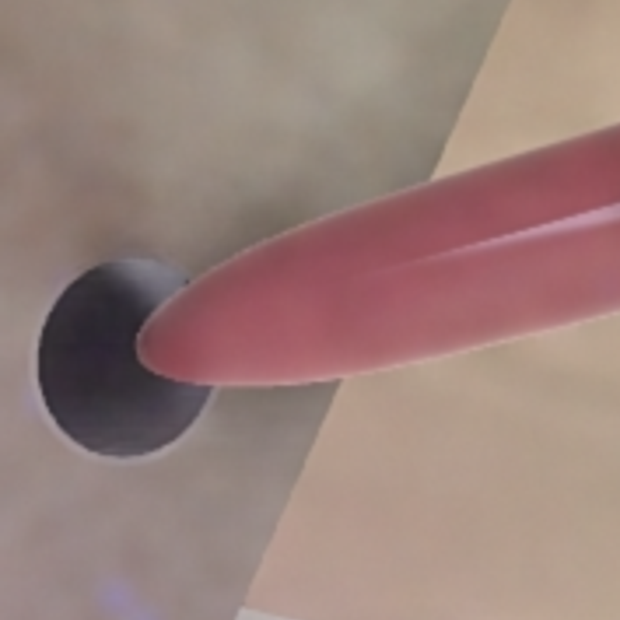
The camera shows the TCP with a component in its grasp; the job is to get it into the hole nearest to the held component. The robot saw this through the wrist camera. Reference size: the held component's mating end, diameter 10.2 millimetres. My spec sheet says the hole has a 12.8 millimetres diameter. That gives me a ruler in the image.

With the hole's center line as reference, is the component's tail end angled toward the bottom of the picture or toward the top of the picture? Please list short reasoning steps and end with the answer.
Leading end at (157,347)
30 mm back along its center line: (431,271)
If it were straight, that would be at (453,339)
The difference has a component of 69.0 px toward the top of the picture
At about 17.03 px/mm, that's 69.0 / 17.03 = 4.1 mm
Its tail end leans asin(4.1 / 30) = 8° that way, so its leading end points toward the bottom of the picture
Answer: up
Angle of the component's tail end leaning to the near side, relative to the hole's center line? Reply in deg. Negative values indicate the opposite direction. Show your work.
Leading end at (157,347)
30 mm back along its center line: (431,271)
If it were straight, that would be at (453,339)
The difference has a component of 19.7 px to the near side
At about 14.0 px/mm, that's 19.7 / 14.0 = 1.4 mm
Its tail end leans asin(1.4 / 30) = 3° that way, so its leading end points to the far side
Answer: 3
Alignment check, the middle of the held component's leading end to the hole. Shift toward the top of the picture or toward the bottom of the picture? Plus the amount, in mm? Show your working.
Leading end at (157,347), hole at (130,357)
Gap along the axis ≈ 0.9 mm
Pushed straight in, it lands at (150,347)
Its miss has a component of 9.8 px toward the top of the picture
Scale that way ≈ 15.53 px/mm
Offset = 9.8 / 15.53 = 0.6 mm
Answer: 0.6 mm down
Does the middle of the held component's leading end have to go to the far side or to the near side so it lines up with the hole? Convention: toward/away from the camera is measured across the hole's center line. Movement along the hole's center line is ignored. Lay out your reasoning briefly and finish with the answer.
Leading end at (157,347), hole at (130,357)
Gap along the axis ≈ 0.9 mm
Pushed straight in, it lands at (150,347)
Its miss has a component of 19.7 px to the far side
Scale that way ≈ 14.02 px/mm
Offset = 19.7 / 14.02 = 1.4 mm
Answer: near side
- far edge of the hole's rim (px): (217,355)
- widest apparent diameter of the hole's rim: 200 px
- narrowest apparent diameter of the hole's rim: 178 px
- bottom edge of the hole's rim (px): (127,457)
